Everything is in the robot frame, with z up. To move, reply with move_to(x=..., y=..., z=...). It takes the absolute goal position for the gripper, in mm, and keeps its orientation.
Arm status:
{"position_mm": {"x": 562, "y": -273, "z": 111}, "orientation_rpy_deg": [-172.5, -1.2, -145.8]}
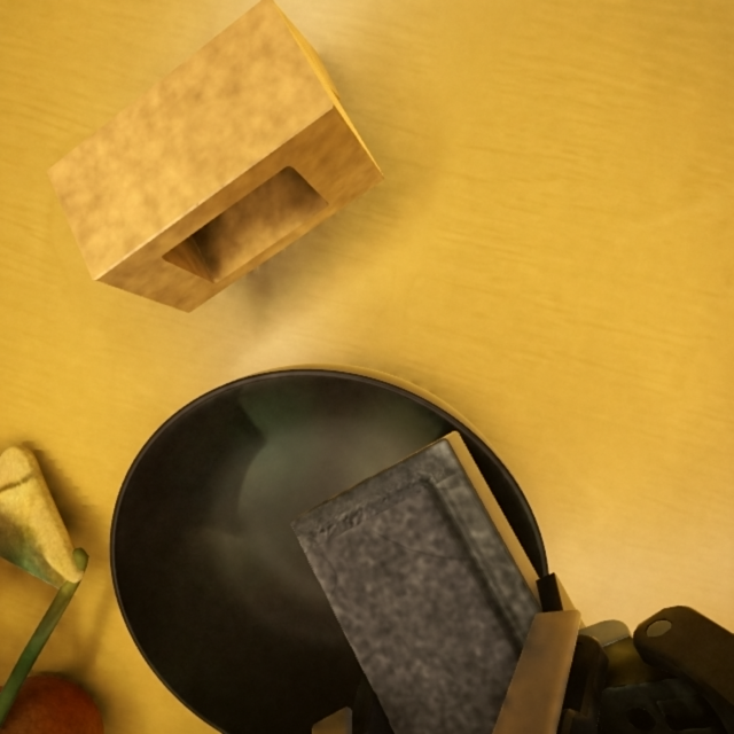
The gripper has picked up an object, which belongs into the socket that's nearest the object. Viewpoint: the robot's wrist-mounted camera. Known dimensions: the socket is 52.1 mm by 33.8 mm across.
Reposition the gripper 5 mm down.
move_to(x=562, y=-273, z=106)
